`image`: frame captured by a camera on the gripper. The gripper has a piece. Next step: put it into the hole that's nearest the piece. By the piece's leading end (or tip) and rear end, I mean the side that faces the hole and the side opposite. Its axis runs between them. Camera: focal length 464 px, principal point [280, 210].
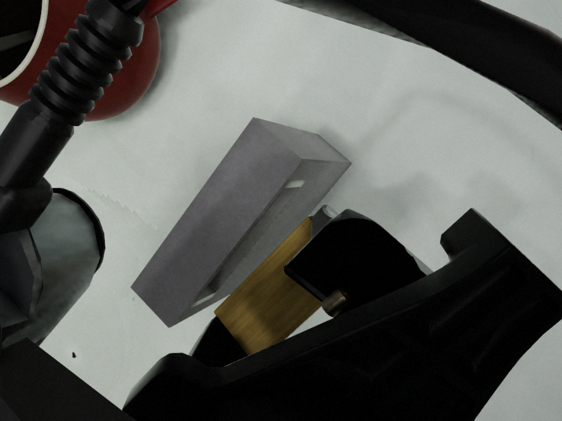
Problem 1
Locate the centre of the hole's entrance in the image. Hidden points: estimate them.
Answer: [247, 245]
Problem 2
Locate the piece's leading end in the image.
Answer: [265, 263]
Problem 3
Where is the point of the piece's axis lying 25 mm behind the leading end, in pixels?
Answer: [306, 310]
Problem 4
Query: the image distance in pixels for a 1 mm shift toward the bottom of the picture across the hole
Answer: 2.5
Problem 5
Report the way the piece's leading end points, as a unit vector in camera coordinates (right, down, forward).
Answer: [-0.65, -0.72, 0.22]
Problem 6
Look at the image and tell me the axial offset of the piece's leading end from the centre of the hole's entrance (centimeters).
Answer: 1.03 cm
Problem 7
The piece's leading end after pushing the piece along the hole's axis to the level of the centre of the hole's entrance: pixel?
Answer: [247, 246]
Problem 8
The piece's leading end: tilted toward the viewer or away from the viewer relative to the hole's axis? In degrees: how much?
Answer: 0 degrees
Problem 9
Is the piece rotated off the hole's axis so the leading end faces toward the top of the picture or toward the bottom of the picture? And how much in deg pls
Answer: up, 5 degrees
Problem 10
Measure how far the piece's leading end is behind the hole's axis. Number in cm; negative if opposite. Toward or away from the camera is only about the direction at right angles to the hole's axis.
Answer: 0.21
